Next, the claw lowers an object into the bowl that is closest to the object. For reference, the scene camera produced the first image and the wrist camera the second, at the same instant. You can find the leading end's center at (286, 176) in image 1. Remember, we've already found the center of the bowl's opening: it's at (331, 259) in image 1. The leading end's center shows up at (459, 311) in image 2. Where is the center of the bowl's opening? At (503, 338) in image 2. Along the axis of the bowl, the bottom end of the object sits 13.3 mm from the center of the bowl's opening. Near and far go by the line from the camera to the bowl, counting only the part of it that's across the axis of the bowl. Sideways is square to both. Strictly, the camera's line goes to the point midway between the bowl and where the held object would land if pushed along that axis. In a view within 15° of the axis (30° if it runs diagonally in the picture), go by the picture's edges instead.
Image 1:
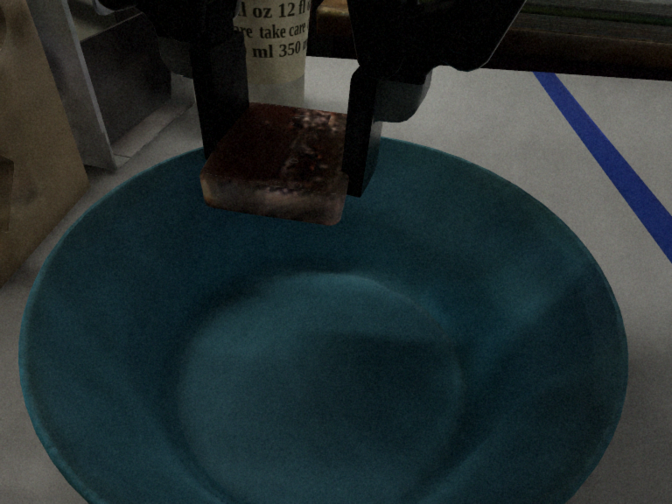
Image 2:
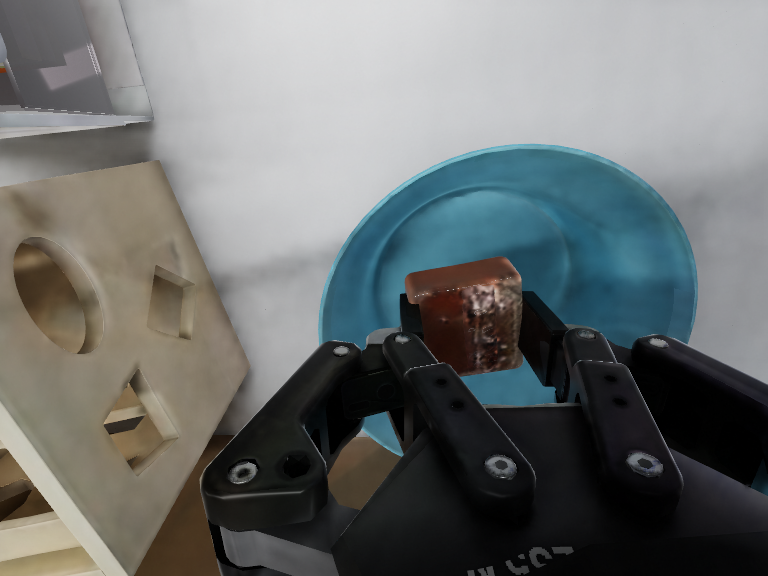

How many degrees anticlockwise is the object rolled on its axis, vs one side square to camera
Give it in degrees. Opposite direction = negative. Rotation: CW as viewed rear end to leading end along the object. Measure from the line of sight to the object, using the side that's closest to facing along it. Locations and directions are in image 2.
-10
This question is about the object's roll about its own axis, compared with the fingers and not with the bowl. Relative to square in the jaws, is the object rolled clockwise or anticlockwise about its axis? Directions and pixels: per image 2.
Anticlockwise
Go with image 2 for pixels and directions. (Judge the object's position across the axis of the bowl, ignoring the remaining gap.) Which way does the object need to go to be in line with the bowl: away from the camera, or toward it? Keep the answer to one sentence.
It needs to go away from the camera.
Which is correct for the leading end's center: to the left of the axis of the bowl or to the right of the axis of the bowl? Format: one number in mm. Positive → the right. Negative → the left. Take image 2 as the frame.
-12.9
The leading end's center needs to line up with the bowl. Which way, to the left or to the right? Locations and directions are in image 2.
Right
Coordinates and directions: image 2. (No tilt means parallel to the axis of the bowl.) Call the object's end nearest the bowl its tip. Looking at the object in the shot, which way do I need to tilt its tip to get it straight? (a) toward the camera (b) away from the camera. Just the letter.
b
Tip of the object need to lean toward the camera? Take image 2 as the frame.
No
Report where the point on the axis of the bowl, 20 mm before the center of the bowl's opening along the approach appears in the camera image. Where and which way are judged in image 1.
(334, 209)
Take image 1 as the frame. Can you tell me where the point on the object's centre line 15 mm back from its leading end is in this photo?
(284, 138)
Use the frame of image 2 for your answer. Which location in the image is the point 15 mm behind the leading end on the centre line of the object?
(465, 330)
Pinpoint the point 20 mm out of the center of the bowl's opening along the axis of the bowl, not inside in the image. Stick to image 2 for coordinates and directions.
(515, 361)
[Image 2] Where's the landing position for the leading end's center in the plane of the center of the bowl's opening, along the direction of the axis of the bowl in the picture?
(454, 299)
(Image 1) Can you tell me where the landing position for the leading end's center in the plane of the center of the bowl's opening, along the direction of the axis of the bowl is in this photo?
(287, 207)
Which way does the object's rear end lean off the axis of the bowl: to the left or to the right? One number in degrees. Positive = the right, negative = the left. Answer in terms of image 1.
-1
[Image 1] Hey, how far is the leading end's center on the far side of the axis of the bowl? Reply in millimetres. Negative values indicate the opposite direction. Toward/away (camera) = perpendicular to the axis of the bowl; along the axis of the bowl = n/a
27.8
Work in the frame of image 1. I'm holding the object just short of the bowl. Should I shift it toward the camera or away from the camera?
I should shift it toward the camera.
